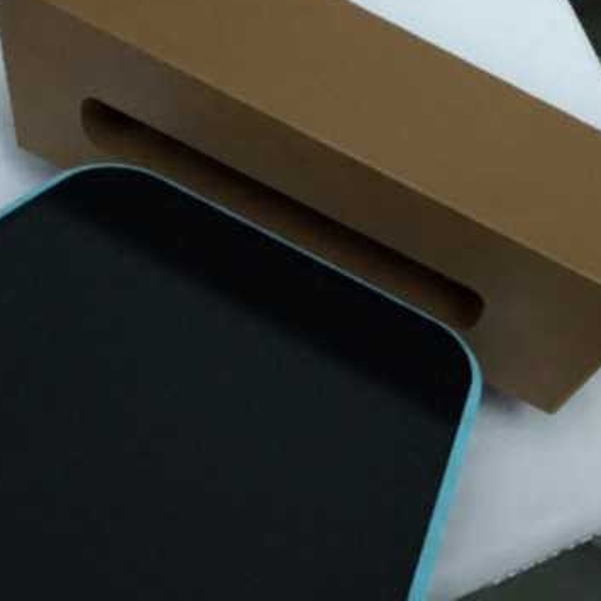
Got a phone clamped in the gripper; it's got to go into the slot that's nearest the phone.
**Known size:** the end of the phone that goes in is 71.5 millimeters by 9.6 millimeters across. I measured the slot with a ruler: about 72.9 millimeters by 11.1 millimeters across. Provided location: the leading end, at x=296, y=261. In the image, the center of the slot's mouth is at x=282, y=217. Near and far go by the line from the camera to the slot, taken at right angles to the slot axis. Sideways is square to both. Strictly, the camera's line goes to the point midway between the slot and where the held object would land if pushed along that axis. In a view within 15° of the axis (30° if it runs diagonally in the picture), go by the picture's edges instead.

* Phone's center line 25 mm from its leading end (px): x=216, y=365
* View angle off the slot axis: 52 degrees
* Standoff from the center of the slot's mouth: 0.30 cm
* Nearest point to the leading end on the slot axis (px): x=273, y=229
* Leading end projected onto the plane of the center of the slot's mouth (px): x=304, y=249
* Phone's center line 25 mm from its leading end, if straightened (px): x=207, y=384

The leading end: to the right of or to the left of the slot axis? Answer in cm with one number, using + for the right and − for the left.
0.60

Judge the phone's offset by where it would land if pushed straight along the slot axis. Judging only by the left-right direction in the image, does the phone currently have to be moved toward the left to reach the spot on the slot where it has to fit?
Yes

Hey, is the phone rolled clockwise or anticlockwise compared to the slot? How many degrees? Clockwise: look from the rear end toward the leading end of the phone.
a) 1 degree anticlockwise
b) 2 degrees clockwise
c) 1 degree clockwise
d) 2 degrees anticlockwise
b

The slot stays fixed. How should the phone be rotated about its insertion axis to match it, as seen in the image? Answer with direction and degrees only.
counterclockwise 2 degrees

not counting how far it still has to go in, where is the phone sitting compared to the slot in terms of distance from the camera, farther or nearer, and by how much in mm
farther, 3.4 mm

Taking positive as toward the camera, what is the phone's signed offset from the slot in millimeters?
-3.4 mm

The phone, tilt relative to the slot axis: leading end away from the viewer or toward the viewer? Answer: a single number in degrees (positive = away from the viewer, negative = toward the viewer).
12
